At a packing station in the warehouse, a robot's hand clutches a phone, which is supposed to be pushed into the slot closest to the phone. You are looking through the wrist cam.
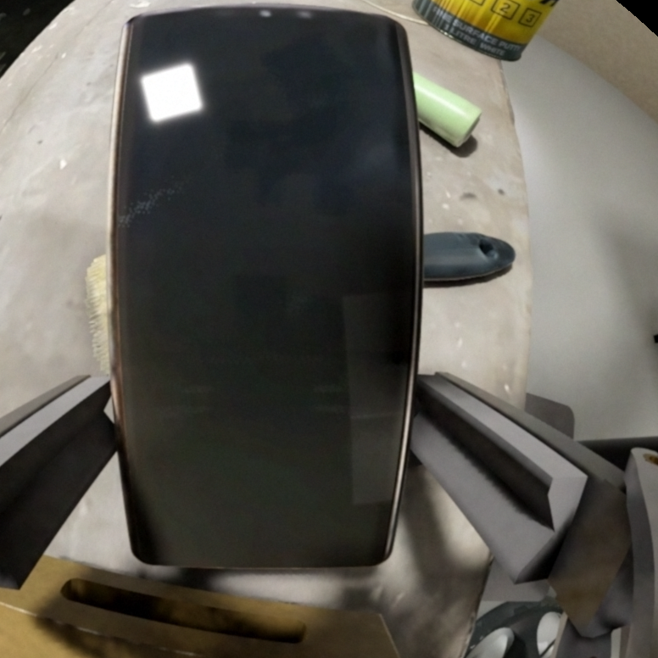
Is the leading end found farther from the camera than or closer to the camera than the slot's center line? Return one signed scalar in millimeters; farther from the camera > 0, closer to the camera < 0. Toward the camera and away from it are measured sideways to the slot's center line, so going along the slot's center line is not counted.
3

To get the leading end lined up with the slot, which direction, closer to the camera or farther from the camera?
Closer

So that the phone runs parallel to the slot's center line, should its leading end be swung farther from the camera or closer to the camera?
Closer

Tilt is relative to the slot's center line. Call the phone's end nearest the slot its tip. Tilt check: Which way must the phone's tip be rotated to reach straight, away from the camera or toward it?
The tip must be rotated 7° toward the camera.

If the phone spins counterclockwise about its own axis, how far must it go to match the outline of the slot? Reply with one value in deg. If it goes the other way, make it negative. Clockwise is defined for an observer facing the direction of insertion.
-1

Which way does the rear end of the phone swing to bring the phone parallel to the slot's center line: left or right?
Right

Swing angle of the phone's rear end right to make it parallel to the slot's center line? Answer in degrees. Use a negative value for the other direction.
9
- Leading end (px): x=261, y=561
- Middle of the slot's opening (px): x=181, y=613
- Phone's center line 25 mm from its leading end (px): x=263, y=485
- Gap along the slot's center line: 22 mm
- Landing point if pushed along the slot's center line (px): x=249, y=619
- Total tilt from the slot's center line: 12°
